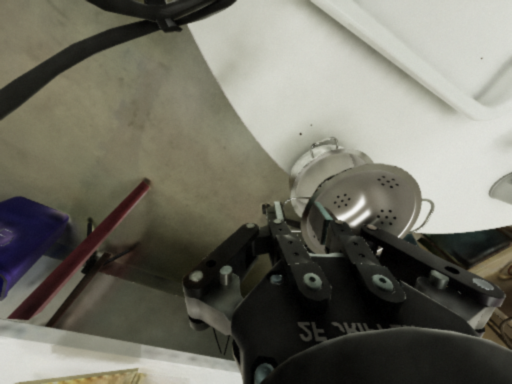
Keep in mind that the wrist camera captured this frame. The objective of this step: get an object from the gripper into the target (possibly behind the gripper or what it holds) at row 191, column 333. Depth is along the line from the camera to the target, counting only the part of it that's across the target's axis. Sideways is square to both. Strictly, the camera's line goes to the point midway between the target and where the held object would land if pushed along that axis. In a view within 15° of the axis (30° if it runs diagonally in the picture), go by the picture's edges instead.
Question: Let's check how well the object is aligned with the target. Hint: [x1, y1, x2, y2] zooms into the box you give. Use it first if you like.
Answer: [230, 100, 400, 270]
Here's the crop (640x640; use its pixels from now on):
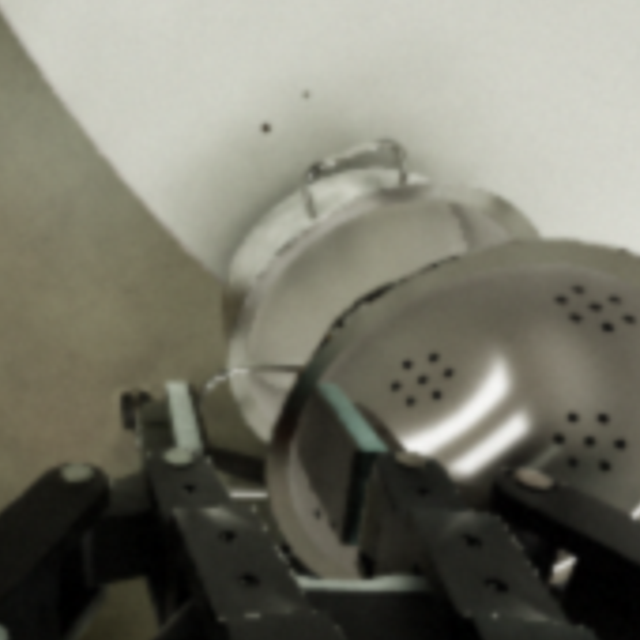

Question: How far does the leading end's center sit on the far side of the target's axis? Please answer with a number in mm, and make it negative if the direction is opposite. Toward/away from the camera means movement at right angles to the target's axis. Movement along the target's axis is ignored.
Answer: -4.1

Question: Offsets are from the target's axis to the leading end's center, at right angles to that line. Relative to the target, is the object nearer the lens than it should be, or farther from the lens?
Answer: Nearer
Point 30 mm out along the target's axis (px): (440, 398)
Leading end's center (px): (411, 367)

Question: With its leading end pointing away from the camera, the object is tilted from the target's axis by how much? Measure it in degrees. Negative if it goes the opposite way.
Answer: +6
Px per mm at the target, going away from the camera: 2.6
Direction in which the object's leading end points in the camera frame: [-0.01, -0.44, 0.90]
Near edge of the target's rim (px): (304, 248)
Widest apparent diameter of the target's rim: 314 px
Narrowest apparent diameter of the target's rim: 229 px
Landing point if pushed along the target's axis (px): (382, 335)
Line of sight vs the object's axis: 37°

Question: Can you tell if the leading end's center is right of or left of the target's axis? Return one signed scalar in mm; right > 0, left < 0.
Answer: -0.3
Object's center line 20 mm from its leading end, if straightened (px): (448, 409)
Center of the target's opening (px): (389, 342)
